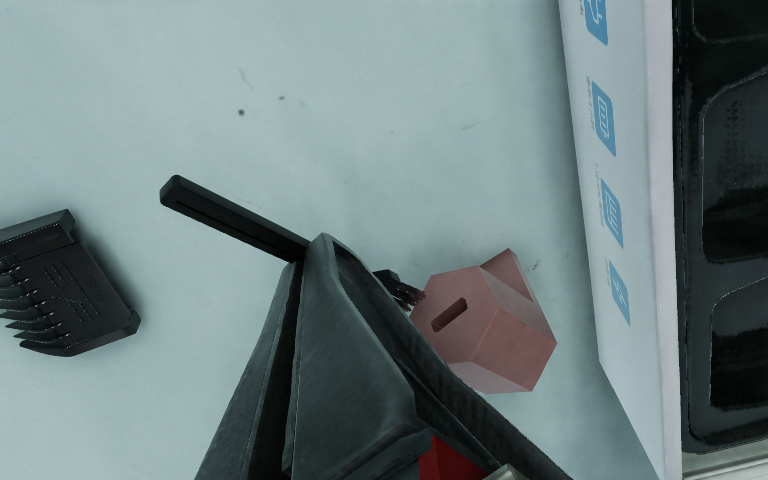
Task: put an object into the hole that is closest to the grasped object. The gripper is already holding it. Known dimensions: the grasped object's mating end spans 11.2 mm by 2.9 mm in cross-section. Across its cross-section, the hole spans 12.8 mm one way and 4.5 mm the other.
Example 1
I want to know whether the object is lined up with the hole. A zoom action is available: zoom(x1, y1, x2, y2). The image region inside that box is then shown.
zoom(370, 240, 500, 370)
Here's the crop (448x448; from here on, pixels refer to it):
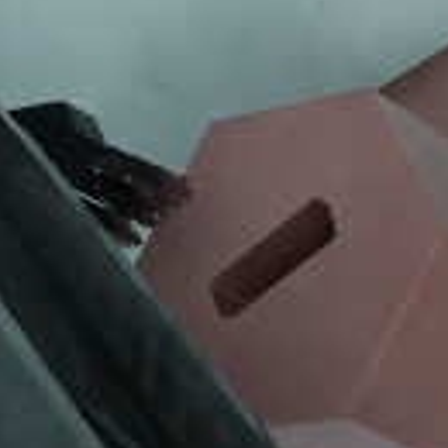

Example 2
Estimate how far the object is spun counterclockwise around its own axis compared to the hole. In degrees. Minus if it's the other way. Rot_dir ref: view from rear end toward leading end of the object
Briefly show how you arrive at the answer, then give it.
Across its leading end, its midline runs from (99,265) to (196,188)
Matched to the hole, that would run from (99,266) to (196,186)
So it's rolled about 2° clockwise
Answer: -2

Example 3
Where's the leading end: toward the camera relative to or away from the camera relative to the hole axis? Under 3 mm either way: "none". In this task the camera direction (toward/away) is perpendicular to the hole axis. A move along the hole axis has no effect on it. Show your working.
Leading end at (147,227), hole at (273,258)
Gap along the axis ≈ 5.7 mm
Pushed straight in, it lands at (189,249)
Its miss has a component of 77.6 px away from the camera
Scale that way ≈ 8.99 px/mm
Offset = 77.6 / 8.99 = 8.6 mm
Answer: away

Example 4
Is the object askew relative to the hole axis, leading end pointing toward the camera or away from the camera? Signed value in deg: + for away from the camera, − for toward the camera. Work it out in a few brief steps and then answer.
If it were straight, the object would be seen about 45° from end-on
It's seen about 43° from end-on
Its rear end leans 45 - 43 = 2° toward the camera, so its leading end points away from the camera
Answer: 2
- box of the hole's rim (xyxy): [206, 192, 341, 325]
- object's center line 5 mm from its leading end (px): (109,208)
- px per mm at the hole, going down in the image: 12.4
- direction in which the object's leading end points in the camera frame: [0.65, 0.37, 0.67]
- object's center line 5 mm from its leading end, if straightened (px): (108,206)
